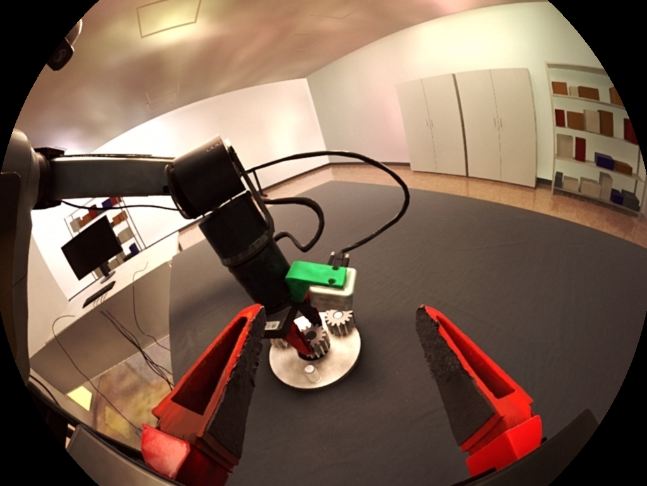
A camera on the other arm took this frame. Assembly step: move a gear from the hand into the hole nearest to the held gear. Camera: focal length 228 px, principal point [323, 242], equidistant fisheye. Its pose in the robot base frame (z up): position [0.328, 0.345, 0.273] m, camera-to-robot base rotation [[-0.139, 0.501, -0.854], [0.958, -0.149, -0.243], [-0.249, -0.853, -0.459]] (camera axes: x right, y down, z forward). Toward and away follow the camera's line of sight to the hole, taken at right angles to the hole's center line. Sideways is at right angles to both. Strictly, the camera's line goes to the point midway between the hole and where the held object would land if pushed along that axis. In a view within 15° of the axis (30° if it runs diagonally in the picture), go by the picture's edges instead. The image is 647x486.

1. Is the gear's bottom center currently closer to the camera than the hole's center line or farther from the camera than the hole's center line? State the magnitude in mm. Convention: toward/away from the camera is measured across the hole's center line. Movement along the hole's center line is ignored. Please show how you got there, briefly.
Bottom at [316, 345], hole at [313, 346]
Gap along the axis ≈ 7.8 mm
Pushed straight in, it lands at [317, 348]
Its miss has a component of 4.2 px closer to the camera
Scale that way ≈ 0.53 px/mm
Offset = 4.2 / 0.53 = 7.9 mm
Answer: closer, 7.9 mm
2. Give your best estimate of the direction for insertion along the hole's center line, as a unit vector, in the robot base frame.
[0.00, 0.00, -1.00]
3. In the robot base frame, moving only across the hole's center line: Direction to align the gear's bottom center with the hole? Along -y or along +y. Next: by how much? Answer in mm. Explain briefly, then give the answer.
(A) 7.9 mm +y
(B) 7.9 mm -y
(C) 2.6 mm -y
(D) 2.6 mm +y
Move right ≈ -4.5 mm, along [-0.51, 0.86, 0.00]
Move farther from the camera ≈ 7.9 mm, along [-0.86, -0.51, 0.00]
y: -4.5 × 0.86 + 7.9 × -0.51 = -7.9 mm
Answer: B
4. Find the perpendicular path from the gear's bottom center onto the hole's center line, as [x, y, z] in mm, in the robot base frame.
[-4.5, -7.9, 0.0]
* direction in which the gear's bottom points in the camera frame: [0.25, 0.84, 0.47]
